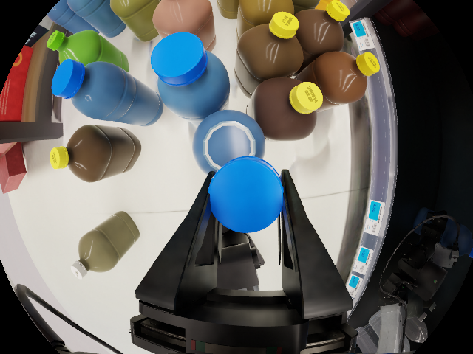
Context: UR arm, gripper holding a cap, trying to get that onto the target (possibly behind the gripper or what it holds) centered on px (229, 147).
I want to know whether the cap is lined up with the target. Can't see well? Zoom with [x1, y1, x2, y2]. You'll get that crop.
[150, 120, 320, 290]
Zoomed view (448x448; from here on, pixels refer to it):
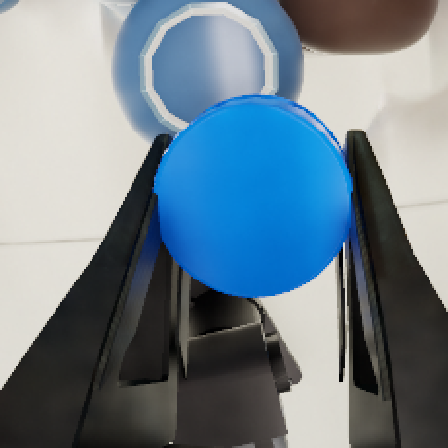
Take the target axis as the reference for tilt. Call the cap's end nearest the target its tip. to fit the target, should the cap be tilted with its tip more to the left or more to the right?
left
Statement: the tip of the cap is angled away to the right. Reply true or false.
true
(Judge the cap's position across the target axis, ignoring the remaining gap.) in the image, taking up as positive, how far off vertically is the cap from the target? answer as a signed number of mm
-26.8 mm
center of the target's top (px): (208,71)
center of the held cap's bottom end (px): (257,185)
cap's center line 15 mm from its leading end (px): (252,202)
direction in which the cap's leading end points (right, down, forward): [0.14, -0.15, 0.98]
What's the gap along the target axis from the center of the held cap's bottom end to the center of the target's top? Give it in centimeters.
Hard to tell from nearly end-on: roughly 0.70 to 2.00 cm. A side view would settle it.
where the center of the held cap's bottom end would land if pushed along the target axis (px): (252,173)
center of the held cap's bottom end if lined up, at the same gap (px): (209,72)
